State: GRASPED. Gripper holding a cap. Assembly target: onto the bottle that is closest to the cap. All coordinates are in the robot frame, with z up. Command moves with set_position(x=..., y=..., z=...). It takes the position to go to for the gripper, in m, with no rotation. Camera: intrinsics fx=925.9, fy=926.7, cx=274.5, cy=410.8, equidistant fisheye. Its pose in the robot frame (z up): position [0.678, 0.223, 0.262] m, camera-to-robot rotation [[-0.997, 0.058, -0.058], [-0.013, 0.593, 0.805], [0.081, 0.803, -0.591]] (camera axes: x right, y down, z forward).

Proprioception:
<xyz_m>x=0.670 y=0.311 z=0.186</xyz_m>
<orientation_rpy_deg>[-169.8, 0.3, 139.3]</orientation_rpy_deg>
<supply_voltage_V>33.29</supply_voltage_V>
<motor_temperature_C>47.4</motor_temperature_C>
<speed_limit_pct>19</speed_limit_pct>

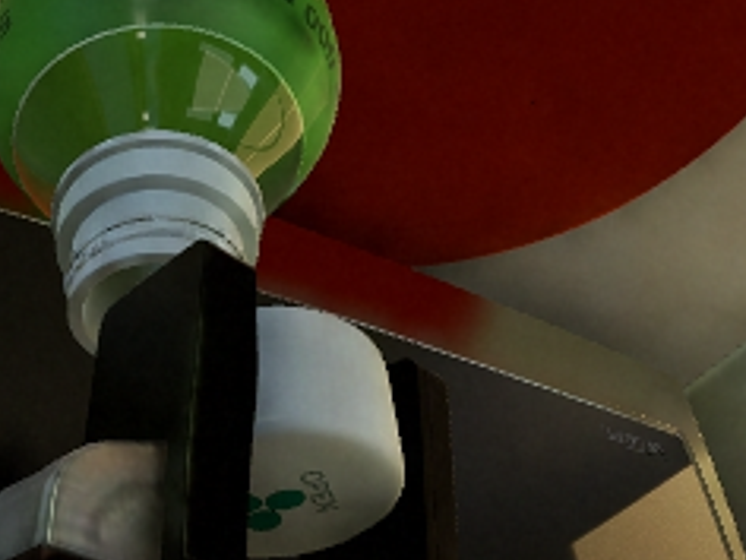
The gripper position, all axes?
x=0.670 y=0.311 z=0.186
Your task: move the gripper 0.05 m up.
set_position(x=0.670, y=0.311, z=0.236)
